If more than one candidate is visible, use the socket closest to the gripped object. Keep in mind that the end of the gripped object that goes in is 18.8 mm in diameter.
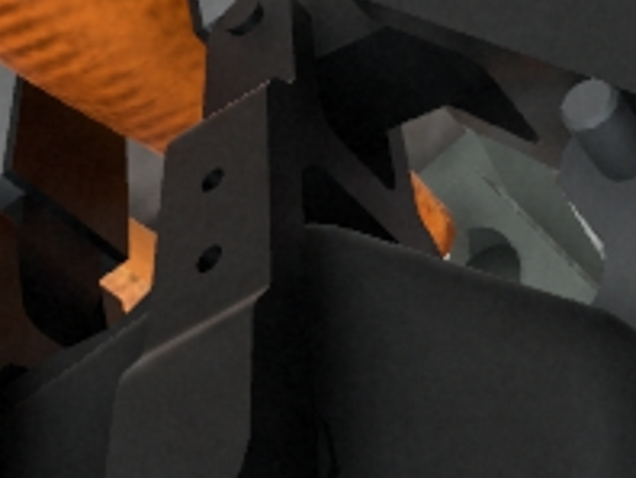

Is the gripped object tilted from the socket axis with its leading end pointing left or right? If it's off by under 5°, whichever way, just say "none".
none
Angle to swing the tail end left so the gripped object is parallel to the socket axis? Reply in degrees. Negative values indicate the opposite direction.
2
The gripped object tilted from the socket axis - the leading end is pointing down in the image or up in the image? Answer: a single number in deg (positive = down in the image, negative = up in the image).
1
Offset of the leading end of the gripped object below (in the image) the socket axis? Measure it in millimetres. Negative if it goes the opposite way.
-6.3
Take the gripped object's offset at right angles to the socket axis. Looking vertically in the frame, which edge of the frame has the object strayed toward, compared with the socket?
The top edge
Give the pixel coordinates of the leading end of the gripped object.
x=438, y=250
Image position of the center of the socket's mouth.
x=474, y=276
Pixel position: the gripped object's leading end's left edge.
x=406, y=255
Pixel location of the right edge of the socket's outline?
x=521, y=269
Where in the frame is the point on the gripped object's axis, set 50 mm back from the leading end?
x=338, y=176
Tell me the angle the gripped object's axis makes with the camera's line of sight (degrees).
30°
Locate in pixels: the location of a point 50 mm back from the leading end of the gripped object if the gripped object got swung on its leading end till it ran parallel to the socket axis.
x=330, y=180
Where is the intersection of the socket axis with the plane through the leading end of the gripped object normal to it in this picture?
x=468, y=272
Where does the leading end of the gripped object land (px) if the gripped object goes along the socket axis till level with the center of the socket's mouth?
x=444, y=254
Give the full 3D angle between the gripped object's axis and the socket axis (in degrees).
2°
